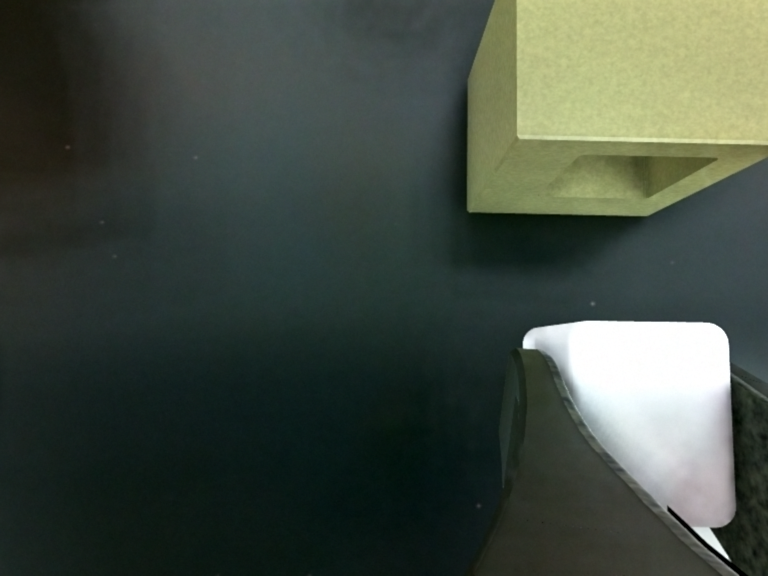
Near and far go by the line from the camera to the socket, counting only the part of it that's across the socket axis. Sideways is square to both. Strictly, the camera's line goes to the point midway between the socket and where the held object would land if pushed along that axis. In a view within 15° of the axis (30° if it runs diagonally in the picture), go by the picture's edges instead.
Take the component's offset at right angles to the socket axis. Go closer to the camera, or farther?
Farther.

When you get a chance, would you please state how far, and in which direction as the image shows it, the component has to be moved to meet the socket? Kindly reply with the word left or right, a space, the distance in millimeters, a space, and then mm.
right 1.6 mm
